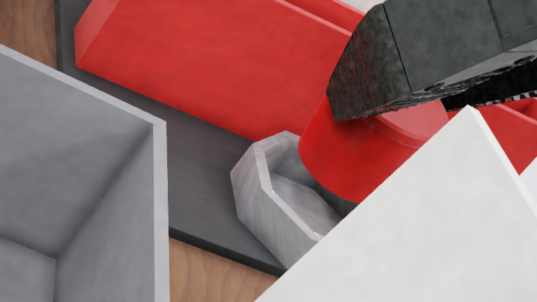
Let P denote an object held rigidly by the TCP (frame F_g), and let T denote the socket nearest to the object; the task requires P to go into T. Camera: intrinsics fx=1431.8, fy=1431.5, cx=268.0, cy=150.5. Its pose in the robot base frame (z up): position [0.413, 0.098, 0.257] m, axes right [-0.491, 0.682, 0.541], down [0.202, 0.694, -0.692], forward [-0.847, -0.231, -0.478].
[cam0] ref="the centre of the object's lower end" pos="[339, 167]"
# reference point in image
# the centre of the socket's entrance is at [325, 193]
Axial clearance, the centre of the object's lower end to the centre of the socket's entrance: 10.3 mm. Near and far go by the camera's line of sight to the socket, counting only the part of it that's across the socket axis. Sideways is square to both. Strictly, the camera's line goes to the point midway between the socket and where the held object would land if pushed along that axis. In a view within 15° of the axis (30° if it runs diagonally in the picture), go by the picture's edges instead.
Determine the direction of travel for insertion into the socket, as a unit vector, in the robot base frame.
[0.00, 0.00, -1.00]
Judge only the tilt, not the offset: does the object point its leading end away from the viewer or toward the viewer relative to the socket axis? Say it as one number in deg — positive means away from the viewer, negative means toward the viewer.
3
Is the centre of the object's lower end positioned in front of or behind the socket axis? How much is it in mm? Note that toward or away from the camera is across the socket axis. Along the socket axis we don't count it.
behind, 0.7 mm
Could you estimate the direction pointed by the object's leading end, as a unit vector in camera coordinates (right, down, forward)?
[-0.50, 0.69, 0.52]
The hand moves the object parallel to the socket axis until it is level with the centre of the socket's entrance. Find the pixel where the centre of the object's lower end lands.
[321, 188]
